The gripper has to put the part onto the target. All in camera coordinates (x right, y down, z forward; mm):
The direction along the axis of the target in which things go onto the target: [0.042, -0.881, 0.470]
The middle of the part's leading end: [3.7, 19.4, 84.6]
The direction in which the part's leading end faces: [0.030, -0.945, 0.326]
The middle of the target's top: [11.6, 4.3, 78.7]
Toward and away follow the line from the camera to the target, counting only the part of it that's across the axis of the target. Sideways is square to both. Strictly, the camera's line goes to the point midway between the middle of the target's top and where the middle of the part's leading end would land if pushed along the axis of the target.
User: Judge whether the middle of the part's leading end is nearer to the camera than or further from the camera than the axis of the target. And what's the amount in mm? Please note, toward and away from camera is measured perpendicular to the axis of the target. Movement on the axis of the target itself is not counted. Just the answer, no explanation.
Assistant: further, 11.7 mm

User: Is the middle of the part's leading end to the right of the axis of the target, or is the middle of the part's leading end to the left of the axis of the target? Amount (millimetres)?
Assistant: left, 8.4 mm

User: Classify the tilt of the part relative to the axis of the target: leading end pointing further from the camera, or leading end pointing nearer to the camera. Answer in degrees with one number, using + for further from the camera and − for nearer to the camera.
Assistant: -9
